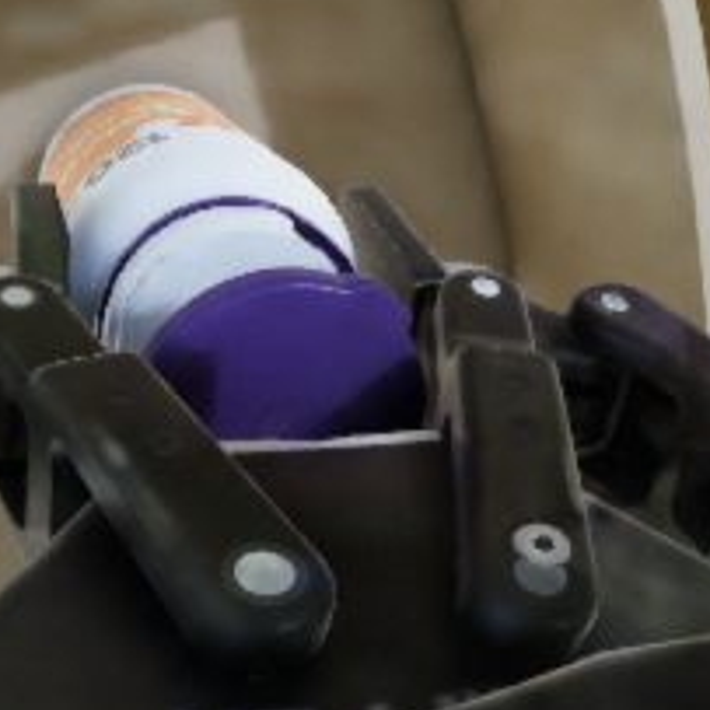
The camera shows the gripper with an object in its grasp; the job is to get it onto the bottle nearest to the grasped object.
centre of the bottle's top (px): x=240, y=348
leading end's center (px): x=275, y=411
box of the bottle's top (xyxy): [119, 229, 354, 456]
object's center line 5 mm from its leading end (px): x=286, y=428
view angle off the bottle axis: 26°
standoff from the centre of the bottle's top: 20 mm
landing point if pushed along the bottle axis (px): x=239, y=352
